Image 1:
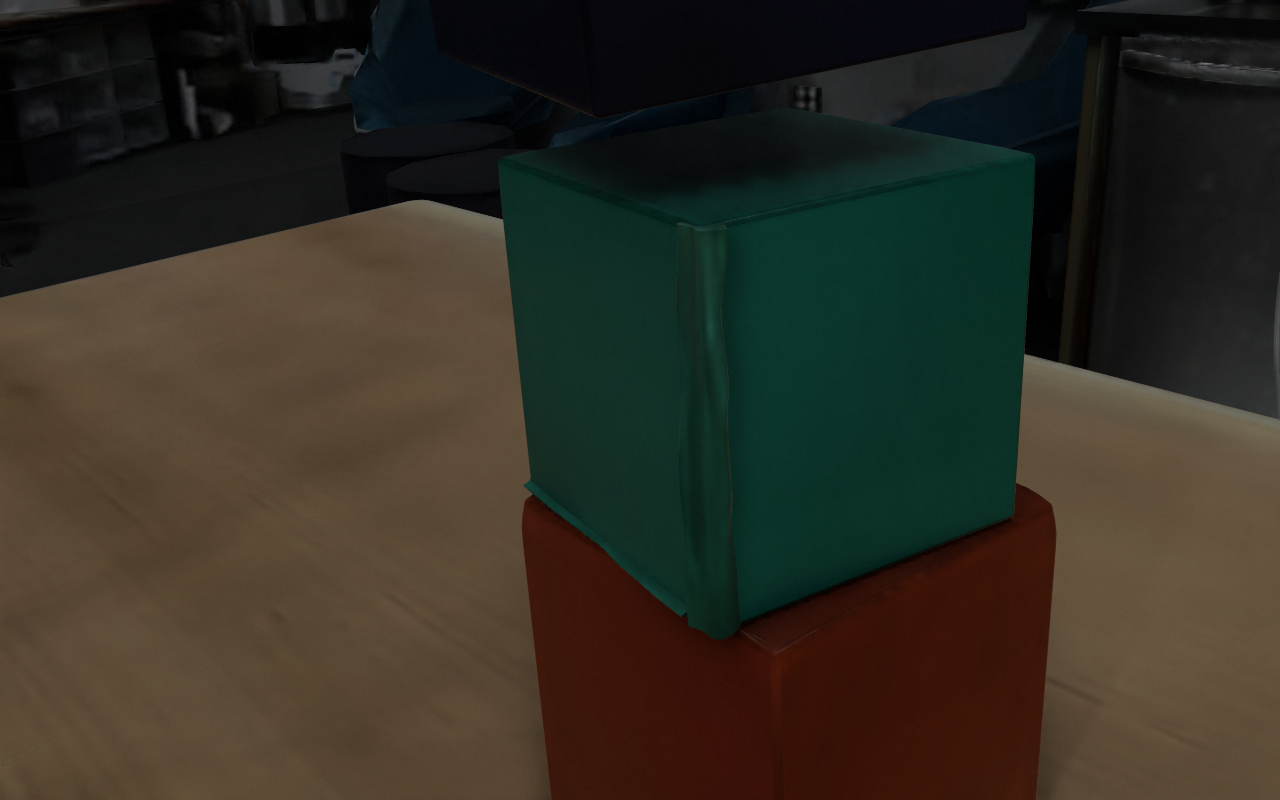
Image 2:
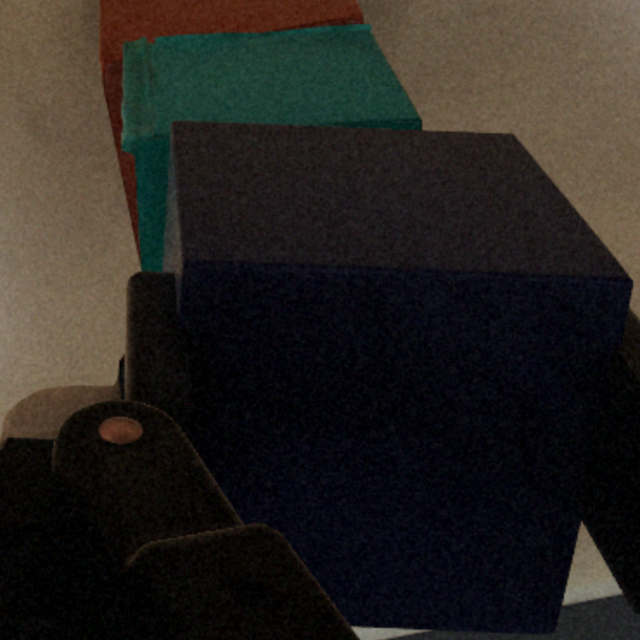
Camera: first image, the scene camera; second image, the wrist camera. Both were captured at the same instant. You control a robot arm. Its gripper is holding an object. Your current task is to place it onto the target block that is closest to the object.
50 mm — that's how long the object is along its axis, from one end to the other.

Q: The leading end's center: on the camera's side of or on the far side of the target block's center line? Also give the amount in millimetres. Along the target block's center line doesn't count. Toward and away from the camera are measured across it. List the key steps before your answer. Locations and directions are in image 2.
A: Image 2: leading end at [325, 280], target block at [273, 255]
Image 1: leading end at [707, 44], target block at [755, 155]
Let g be the gap along the axis, d the offset away from image 2's camera, and s the offset to the right in image 2
s ≈ 6.8 mm
In image 2 it looks 5.5 mm out along the axis: 0.48 g + 0.88 d - 0.03 s = 5.5
In image 1 it looks 12.6 mm out along the axis: 0.98 g + 0.16 d + 0.14 s = 12.6
Solving: g = 11.9 mm, d = 0.0 mm
Final answer: 0.0 mm

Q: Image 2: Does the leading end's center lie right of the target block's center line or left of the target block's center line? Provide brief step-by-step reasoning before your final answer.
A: Leading end at [325, 280], target block at [273, 255]
Gap along the axis ≈ 12.0 mm
Pushed straight on, it lands at [314, 244]
Its miss has a component of 42.6 px right
Scale that way ≈ 6.31 px/mm
Offset = 42.6 / 6.31 = 6.8 mm
Final answer: Right

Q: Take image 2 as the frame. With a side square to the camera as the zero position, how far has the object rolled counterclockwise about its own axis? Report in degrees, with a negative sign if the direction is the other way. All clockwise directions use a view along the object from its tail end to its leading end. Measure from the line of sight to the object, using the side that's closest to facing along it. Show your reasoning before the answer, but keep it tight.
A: Across its leading end, its midline runs from [162, 273] to [489, 287]
Square to the camera, that would run from [169, 325] to [487, 233]
So it's rolled about 21° clockwise
Final answer: -21

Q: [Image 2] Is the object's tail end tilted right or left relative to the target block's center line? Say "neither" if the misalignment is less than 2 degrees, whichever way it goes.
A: neither

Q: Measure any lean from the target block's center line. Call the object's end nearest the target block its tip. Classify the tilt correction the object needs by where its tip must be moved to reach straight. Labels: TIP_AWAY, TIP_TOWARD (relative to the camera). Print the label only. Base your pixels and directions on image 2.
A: TIP_TOWARD

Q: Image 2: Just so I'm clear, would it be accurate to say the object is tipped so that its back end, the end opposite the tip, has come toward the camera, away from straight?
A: Yes

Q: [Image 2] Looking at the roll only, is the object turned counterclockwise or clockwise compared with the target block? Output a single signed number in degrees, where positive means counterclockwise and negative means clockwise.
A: -6

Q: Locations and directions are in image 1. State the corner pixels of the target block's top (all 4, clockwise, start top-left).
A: [491, 156], [788, 105], [1052, 154], [704, 231]

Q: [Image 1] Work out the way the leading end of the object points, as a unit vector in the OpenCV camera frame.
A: [0.10, 0.90, 0.43]

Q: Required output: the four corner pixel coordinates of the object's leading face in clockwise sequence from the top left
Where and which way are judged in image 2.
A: [171, 118], [515, 132], [464, 426], [154, 413]

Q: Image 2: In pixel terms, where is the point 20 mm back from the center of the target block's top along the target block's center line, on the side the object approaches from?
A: [288, 319]

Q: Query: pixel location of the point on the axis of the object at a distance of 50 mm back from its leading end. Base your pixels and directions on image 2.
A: [380, 463]

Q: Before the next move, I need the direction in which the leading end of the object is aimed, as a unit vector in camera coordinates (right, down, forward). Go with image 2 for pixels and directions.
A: [0.03, -0.41, 0.91]

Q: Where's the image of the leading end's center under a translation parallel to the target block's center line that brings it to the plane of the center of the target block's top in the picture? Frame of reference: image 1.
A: [711, 149]
